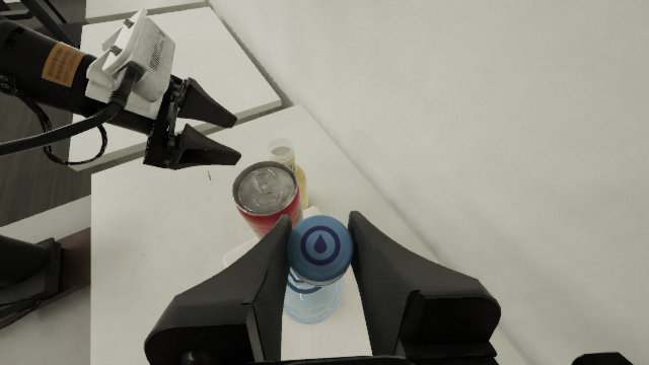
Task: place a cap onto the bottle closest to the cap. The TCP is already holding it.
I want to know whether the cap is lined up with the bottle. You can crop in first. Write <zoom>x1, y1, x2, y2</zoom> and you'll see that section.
<zoom>240, 210, 370, 340</zoom>
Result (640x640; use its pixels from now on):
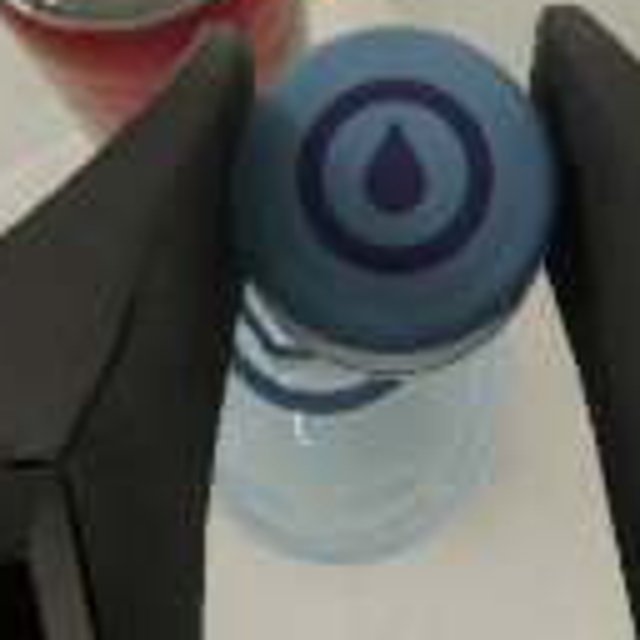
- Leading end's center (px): (393, 210)
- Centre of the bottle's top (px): (321, 259)
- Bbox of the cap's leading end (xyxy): [240, 67, 544, 378]
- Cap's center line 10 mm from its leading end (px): (394, 182)
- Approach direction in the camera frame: [-0.03, 0.56, 0.83]
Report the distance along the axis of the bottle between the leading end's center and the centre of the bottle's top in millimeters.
Can't tell exactly when looking along the axis: about 20 to 35 mm. A side view would help.
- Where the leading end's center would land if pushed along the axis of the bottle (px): (391, 277)
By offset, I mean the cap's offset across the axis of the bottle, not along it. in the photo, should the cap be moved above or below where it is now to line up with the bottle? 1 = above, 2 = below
1
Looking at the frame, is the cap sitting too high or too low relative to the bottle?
Too low
